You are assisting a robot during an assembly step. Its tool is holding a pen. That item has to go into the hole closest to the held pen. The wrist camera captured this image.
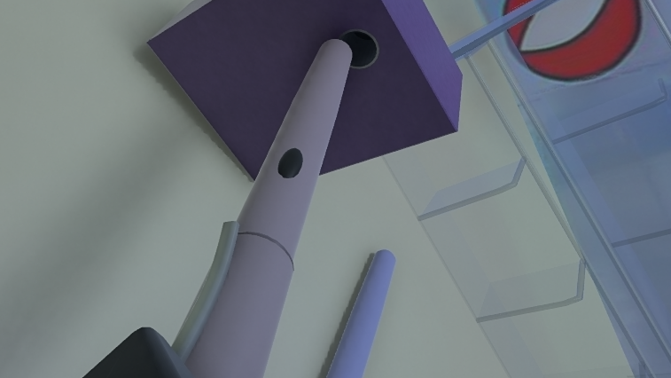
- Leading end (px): [336, 51]
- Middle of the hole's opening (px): [356, 49]
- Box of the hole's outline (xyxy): [337, 31, 376, 66]
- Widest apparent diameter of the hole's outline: 40 px
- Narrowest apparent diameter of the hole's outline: 35 px
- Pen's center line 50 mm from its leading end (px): [300, 145]
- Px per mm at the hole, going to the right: 3.3
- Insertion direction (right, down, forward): [0.33, -0.58, 0.74]
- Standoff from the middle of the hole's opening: 2.9 mm
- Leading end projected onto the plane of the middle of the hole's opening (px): [338, 47]
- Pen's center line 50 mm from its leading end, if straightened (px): [288, 152]
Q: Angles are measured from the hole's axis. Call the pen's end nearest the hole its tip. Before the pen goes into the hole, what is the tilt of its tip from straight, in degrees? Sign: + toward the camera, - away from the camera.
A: -4°
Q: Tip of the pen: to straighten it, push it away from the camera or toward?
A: Toward
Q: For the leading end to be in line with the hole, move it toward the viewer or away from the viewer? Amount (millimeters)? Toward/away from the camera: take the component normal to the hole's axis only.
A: Toward, 1.8 mm
